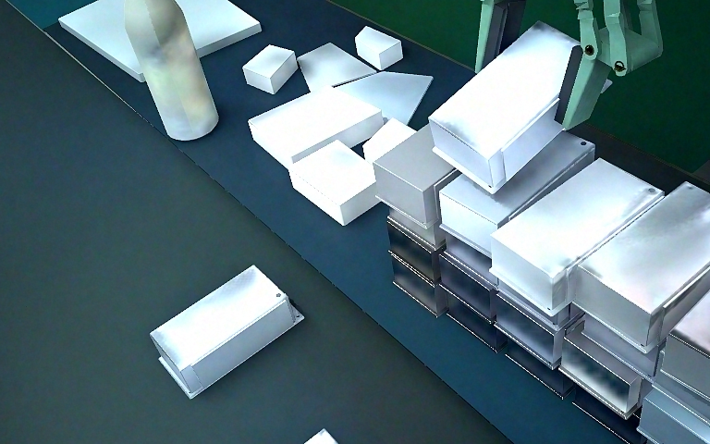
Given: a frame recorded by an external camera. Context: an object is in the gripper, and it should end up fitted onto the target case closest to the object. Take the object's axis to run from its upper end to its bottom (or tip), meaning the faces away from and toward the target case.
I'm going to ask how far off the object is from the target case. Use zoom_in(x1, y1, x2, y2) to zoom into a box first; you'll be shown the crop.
zoom_in(380, 0, 670, 290)
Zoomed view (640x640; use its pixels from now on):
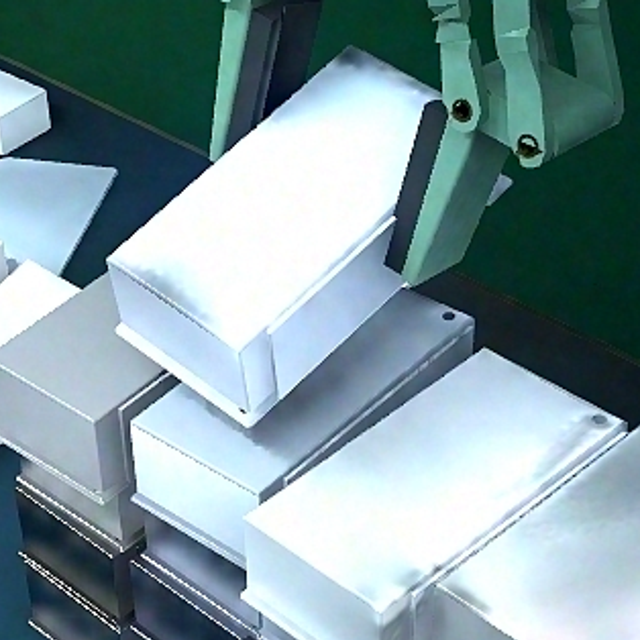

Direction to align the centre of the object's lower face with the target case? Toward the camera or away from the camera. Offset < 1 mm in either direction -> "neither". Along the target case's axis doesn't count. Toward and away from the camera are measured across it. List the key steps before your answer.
Bottom at (312, 257), target case at (307, 369)
Gap along the axis ≈ 36.4 mm
Pushed straight on, it lands at (313, 353)
Its miss has a component of 14.9 px away from the camera
Scale that way ≈ 2.12 px/mm
Offset = 14.9 / 2.12 = 7.0 mm
=> Toward

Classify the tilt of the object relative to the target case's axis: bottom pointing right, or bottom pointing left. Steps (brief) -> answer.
Bottom at (312, 257)
30 mm back along its center line: (306, 188)
If it were straight, that would be at (312, 169)
The difference has a component of 5.8 px left
At about 3.7 px/mm, that's 5.8 / 3.7 = 1.6 mm
Its upper end leans asin(1.6 / 30) = 3° that way, so its bottom points right
=> Right

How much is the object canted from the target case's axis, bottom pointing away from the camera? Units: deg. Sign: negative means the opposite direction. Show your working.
If it were straight, the object would be seen about 54° from end-on
It's seen about 39° from end-on
Its upper end leans 54 - 39 = 15° toward the camera, so its bottom points away from the camera
=> +15

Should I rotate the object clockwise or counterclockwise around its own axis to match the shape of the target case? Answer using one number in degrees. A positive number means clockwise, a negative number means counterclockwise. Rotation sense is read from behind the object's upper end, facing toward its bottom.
-3

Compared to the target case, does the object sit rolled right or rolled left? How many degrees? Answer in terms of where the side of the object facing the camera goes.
Left, 3 degrees

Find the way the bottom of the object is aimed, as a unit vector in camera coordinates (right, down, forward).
[0.24, 0.52, 0.82]

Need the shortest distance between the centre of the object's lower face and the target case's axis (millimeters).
7.3 mm

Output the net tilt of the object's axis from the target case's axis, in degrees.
15 degrees
